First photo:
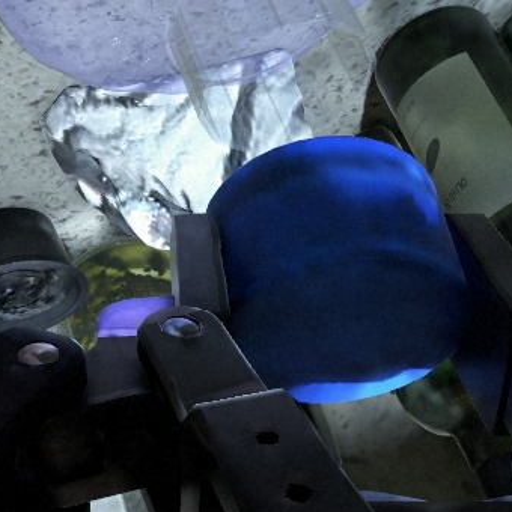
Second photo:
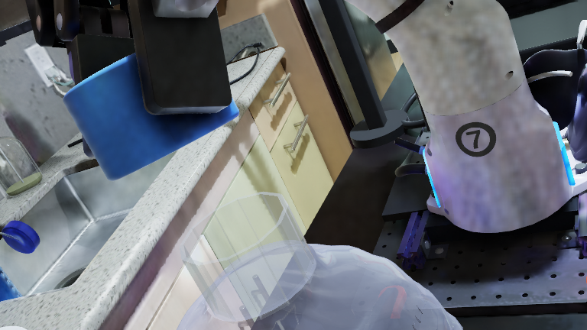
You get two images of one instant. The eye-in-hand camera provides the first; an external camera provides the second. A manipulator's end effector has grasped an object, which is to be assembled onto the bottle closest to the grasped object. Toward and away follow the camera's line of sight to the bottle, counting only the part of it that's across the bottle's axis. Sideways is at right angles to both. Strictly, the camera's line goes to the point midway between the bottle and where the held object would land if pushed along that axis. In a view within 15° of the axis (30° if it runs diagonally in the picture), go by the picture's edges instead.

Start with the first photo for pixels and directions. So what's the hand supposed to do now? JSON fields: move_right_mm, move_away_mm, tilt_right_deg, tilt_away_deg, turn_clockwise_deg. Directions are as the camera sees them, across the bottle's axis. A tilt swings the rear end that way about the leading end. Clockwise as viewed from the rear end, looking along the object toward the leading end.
{"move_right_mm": 4.7, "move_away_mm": 0.5, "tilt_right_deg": 9, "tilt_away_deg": 11, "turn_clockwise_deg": 0}
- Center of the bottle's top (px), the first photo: (287, 91)
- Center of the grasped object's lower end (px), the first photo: (316, 217)
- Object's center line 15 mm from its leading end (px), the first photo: (330, 283)
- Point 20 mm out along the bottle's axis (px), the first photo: (324, 170)
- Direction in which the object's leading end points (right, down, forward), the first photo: [-0.04, -0.78, 0.63]
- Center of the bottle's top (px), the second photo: (232, 226)
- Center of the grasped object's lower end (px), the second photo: (176, 148)
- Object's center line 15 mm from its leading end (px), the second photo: (151, 101)
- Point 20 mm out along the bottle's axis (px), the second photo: (203, 171)
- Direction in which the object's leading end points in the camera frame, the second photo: [0.46, 0.88, 0.15]
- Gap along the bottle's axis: 28.8 mm
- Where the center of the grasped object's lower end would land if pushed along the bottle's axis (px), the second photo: (220, 227)
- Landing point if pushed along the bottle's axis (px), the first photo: (264, 100)
